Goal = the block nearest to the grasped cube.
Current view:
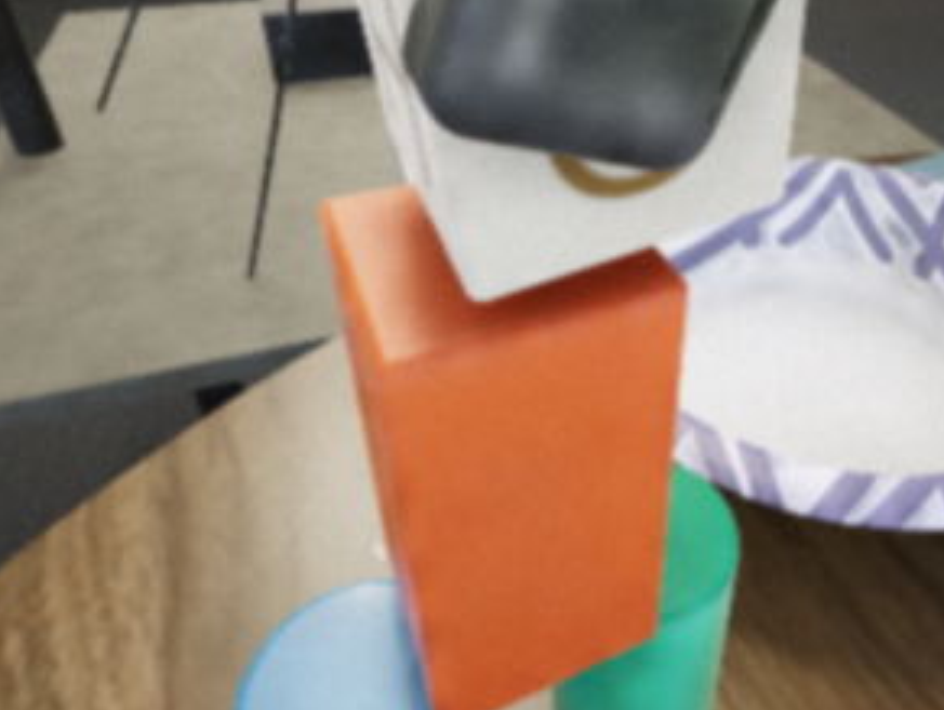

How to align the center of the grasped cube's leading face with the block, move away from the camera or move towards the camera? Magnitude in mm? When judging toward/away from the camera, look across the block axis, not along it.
2.8 mm towards
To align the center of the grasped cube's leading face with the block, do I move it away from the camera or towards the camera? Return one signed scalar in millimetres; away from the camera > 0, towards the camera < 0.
-2.8
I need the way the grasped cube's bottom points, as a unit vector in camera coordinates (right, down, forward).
[0.02, 0.78, 0.62]
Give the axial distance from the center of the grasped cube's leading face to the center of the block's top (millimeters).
6.2
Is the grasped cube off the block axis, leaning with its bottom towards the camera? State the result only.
No
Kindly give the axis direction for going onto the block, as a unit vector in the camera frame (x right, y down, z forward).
[-0.04, 0.84, 0.54]
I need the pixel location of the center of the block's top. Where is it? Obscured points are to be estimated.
[493, 237]
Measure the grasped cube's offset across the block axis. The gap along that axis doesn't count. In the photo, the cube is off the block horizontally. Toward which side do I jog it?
The left side
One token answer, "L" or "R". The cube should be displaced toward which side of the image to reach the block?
L
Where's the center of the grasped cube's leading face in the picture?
[574, 167]
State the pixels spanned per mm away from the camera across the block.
5.5
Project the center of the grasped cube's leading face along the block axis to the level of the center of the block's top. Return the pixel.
[574, 219]
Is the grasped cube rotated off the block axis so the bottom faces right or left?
Right
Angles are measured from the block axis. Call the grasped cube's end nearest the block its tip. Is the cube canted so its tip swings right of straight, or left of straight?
Right
